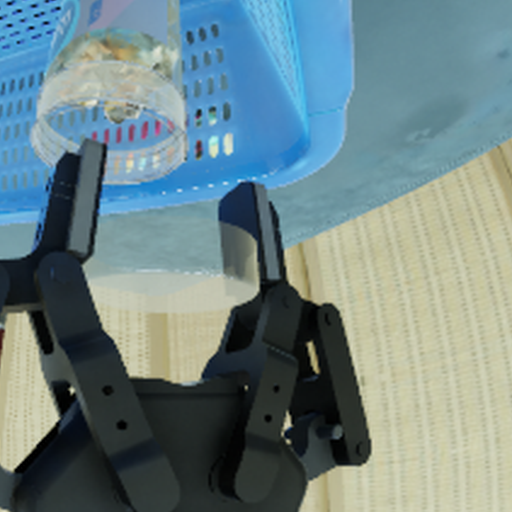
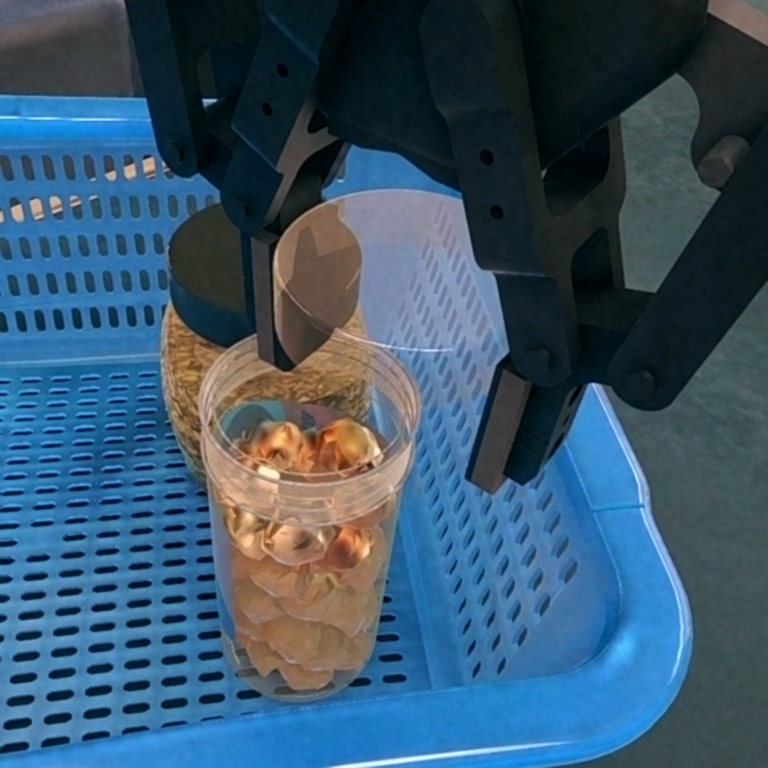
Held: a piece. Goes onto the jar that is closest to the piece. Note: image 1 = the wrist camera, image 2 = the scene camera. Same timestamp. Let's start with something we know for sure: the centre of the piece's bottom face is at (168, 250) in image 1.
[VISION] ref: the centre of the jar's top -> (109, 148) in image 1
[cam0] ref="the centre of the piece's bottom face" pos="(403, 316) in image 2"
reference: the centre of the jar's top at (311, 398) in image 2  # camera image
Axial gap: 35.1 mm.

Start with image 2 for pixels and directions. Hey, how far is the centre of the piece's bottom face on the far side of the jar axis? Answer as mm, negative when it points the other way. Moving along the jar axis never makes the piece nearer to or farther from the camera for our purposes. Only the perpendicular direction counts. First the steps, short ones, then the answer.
Image 2: leading end at (403, 316), jar at (311, 398)
Image 1: leading end at (168, 250), jar at (109, 148)
Let g be the gap along the axis, d the offset away from image 2's camera, and s the offset to the right in image 2
s ≈ 19.2 mm
In image 2 it looks 18.3 mm out along the axis: 0.69 g + 0.73 d - 0.05 s = 18.3
In image 1 it looks 30.5 mm out along the axis: 0.85 g - 0.51 d - 0.14 s = 30.5
Solving: g = 35.0 mm, d = -6.7 mm
Answer: -6.7

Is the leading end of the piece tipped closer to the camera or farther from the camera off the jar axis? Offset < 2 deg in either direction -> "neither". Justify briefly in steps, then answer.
Leading end at (403, 316)
10 mm back along its center line: (406, 279)
If it were straight, that would be at (408, 280)
The difference has a component of 0.4 px farther from the camera
At about 3.05 px/mm, that's 0.4 / 3.05 = 0.1 mm
Its tail end leans asin(0.1 / 10) = 1° that way, so its leading end points closer to the camera
Answer: neither

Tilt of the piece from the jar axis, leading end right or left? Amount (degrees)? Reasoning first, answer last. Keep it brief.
Leading end at (403, 316)
10 mm back along its center line: (406, 279)
If it were straight, that would be at (408, 280)
The difference has a component of 1.5 px left
At about 4.85 px/mm, that's 1.5 / 4.85 = 0.3 mm
Its tail end leans asin(0.3 / 10) = 2° that way, so its leading end points right
Answer: Right, 2 deg
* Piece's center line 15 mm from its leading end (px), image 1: (167, 296)
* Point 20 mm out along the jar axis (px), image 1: (105, 201)
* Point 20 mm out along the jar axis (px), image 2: (314, 338)
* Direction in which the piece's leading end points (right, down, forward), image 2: [-0.06, 0.71, 0.70]
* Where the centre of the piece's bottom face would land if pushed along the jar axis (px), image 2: (387, 425)
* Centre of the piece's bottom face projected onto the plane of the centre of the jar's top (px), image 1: (166, 154)

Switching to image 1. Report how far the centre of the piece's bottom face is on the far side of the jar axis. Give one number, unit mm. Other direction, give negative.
2.8
